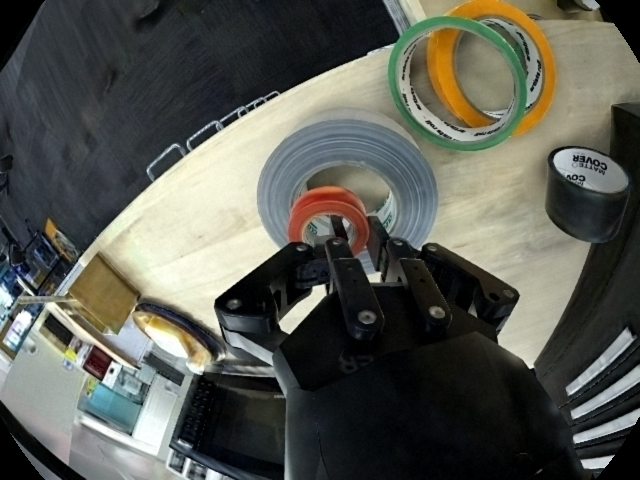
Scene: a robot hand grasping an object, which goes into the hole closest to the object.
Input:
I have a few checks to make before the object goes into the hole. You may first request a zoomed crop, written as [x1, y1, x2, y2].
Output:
[180, 90, 440, 350]
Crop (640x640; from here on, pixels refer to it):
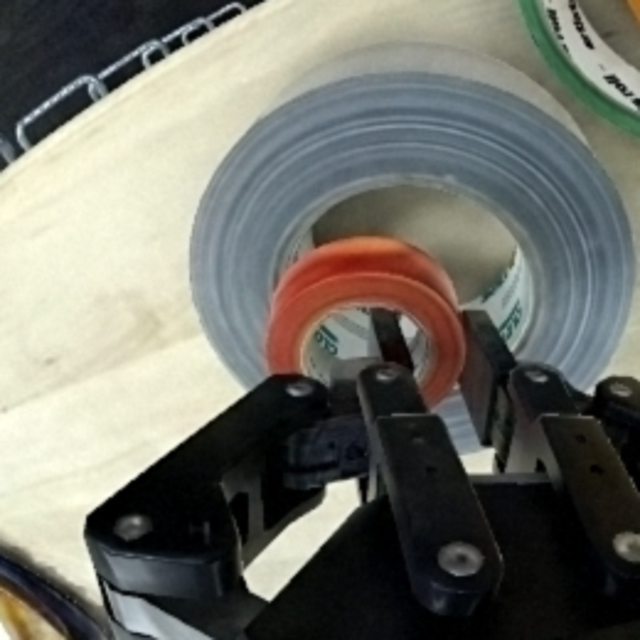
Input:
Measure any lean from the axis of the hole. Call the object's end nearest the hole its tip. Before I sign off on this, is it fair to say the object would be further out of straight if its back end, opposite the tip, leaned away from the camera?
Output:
No
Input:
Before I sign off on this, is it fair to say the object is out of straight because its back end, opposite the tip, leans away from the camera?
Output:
No
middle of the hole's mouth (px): [407, 301]
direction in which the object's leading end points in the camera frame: [-0.02, -0.63, 0.78]
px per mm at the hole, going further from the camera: 2.7
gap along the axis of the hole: 10.6 mm
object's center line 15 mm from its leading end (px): [367, 349]
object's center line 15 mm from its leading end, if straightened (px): [358, 350]
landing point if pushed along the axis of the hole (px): [368, 298]
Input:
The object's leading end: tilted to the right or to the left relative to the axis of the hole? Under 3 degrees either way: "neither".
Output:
left
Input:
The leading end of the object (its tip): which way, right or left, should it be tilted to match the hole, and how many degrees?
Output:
Right, 9°
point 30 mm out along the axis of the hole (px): [401, 365]
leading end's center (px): [364, 318]
